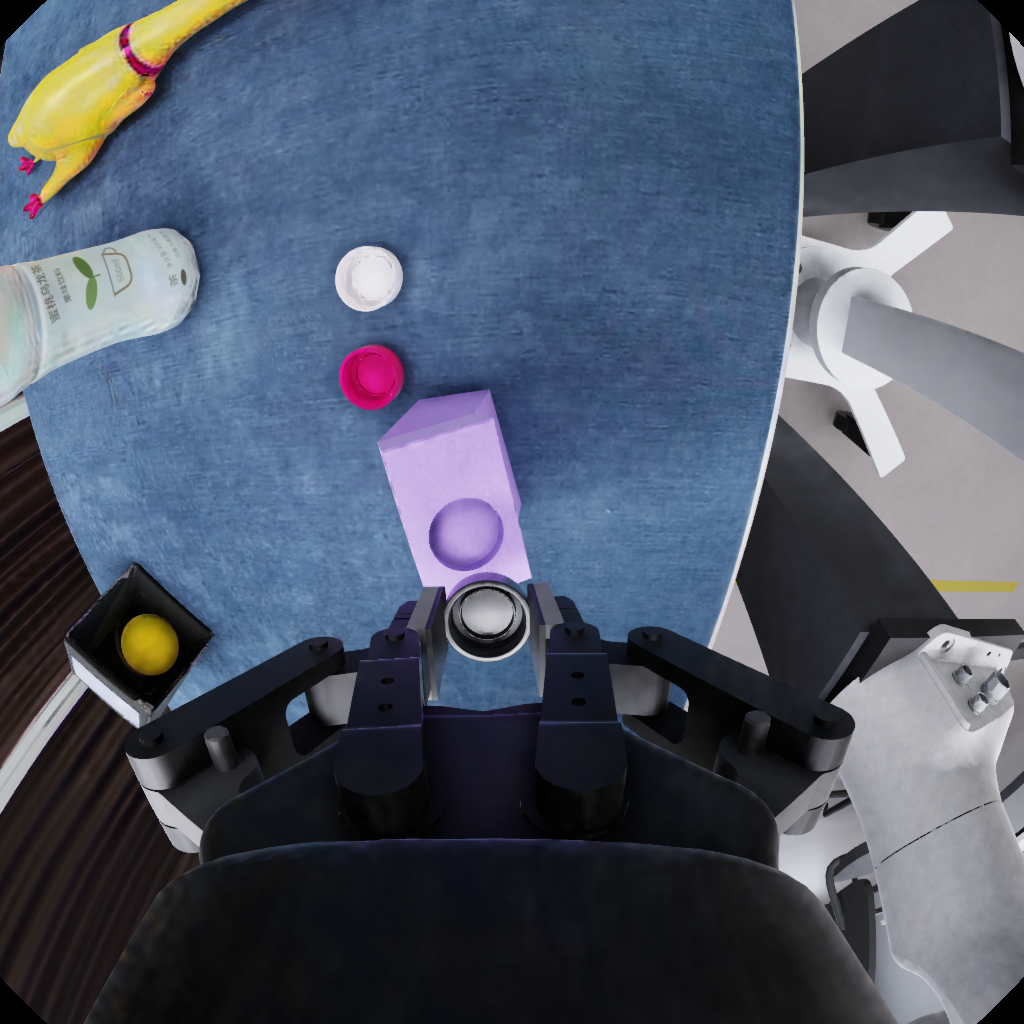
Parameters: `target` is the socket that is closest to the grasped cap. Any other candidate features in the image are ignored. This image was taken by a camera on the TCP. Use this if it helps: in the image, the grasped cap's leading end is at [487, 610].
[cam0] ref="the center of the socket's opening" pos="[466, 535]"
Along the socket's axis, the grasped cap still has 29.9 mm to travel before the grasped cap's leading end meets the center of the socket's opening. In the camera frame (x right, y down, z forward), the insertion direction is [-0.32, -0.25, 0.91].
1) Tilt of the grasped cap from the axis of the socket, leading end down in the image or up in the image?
Down

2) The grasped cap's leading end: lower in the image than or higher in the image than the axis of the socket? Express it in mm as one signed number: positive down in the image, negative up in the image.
17.9

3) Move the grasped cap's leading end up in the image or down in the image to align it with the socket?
Up

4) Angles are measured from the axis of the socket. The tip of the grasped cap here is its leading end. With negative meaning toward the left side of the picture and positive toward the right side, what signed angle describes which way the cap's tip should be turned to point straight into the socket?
-16°

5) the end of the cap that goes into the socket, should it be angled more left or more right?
left

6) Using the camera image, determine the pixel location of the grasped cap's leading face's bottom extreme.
[488, 648]

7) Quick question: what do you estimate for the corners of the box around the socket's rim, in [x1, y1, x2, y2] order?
[428, 497, 503, 571]

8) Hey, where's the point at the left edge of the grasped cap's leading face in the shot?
[445, 612]

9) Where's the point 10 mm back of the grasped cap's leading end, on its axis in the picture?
[487, 622]

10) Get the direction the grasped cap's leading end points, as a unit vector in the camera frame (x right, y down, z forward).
[-0.05, -0.18, 0.98]

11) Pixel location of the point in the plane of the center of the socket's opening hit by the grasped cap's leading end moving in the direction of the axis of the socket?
[466, 578]
